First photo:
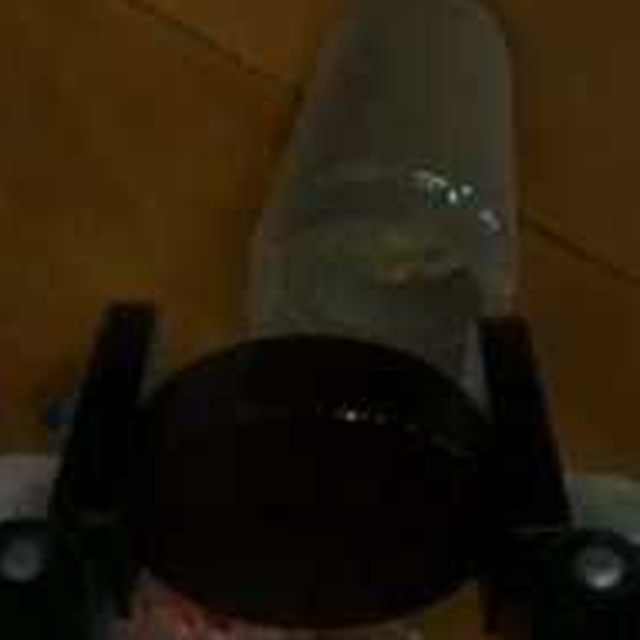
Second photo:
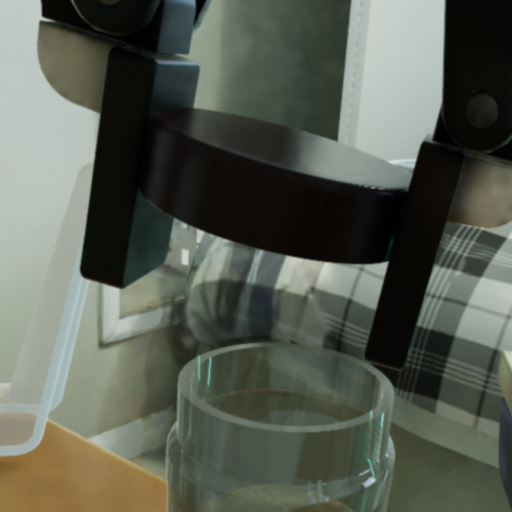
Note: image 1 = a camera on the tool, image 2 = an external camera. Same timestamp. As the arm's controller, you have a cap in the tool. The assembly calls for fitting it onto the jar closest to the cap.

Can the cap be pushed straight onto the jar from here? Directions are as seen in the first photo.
No. Tilt the cap's tail end 8 degrees left, pivoting on its leading end. Move the cap 5.0 mm right and 1.6 mm to the far side. Then push it straight on.
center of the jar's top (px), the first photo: x=375, y=325
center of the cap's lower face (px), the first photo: x=311, y=462
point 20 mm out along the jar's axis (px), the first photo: x=359, y=425
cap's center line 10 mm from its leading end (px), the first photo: x=310, y=526
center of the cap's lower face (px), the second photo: x=276, y=216
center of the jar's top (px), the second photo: x=289, y=382
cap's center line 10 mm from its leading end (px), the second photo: x=289, y=158
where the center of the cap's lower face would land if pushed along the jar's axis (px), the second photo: x=265, y=373
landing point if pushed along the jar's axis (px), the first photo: x=343, y=311

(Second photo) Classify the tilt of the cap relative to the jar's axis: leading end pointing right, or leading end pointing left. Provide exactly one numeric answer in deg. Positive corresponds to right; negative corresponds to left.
-8

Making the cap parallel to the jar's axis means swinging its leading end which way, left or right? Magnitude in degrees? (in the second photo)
8 degrees right
